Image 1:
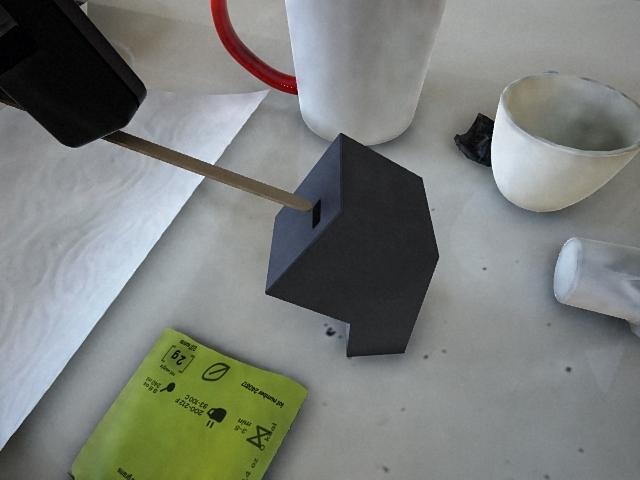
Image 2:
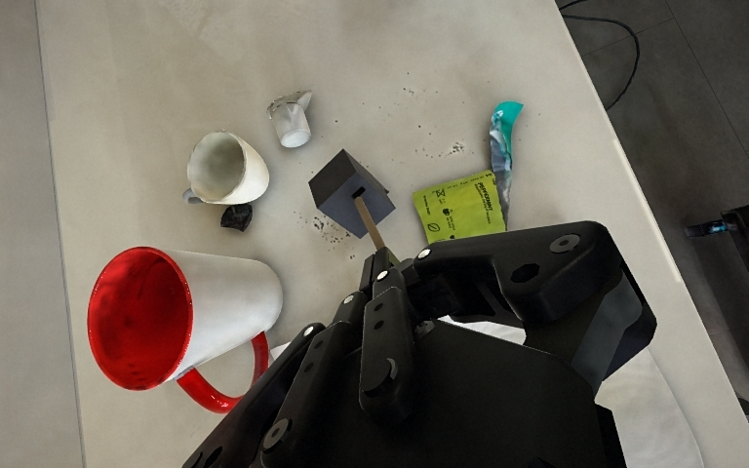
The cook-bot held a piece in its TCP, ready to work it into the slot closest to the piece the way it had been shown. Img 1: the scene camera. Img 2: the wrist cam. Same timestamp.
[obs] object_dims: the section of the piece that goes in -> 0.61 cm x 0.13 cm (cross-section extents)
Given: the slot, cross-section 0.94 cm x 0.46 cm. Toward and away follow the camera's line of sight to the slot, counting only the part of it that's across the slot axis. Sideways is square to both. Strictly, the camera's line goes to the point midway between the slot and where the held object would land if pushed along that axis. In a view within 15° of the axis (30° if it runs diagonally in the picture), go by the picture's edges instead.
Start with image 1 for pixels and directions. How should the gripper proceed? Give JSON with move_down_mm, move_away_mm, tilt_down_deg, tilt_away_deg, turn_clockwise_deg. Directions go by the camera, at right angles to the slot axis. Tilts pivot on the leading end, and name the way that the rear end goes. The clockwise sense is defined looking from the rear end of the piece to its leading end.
{"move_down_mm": 1.1, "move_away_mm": -3.0, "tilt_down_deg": -4, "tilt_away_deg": -9, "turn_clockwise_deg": 8}
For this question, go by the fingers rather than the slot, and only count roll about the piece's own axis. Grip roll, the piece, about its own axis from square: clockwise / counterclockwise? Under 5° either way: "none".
counterclockwise
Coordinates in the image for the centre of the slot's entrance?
[316, 214]
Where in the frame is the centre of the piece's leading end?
[311, 207]
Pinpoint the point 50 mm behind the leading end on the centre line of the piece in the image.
[135, 143]
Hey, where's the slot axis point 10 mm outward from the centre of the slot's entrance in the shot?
[285, 200]
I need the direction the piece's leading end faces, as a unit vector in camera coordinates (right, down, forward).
[0.92, 0.32, 0.22]
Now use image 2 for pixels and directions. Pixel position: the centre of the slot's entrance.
[358, 193]
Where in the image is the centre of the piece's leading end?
[356, 198]
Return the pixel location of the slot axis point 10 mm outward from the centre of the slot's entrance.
[363, 201]
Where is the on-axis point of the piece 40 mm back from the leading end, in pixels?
[379, 245]
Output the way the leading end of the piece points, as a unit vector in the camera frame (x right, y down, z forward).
[-0.36, -0.74, 0.57]
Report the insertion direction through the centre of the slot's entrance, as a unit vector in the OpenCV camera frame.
[-0.32, -0.63, 0.71]
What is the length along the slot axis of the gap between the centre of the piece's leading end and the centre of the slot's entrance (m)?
0.0012 m
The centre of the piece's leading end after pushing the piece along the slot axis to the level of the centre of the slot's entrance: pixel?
[356, 197]
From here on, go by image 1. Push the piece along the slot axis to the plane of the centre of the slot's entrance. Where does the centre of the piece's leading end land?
[314, 209]
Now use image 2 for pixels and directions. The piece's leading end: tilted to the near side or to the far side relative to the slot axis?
near side
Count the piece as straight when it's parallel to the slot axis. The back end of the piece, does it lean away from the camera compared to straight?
Yes
